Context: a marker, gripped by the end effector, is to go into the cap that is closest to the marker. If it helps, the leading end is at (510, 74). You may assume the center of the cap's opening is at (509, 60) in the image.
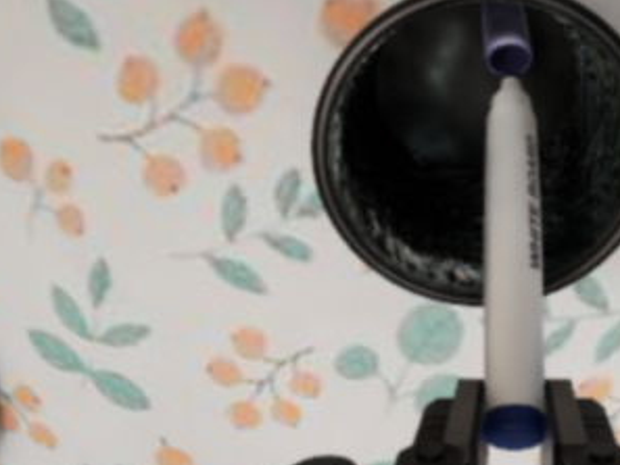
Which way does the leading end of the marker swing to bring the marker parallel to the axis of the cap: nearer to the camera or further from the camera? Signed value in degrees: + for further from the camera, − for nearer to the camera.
-9
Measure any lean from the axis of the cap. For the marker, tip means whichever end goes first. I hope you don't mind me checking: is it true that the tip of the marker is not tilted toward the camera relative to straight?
Yes
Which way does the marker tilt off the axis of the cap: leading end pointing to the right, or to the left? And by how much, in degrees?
4° right
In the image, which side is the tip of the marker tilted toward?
Right
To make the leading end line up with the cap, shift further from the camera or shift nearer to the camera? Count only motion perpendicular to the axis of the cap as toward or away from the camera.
nearer
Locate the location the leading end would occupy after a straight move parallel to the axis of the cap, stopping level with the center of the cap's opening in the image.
(509, 67)
